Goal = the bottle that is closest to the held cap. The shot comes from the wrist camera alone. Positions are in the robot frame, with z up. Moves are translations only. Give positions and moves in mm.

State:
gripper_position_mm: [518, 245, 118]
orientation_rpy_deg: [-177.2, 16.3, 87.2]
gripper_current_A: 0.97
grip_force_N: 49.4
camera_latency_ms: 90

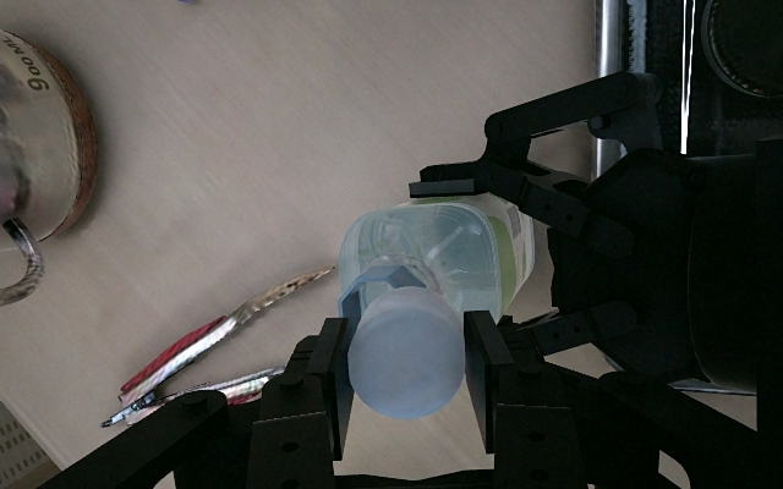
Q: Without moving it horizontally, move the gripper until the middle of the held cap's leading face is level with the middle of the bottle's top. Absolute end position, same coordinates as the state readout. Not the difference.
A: [518, 245, 109]
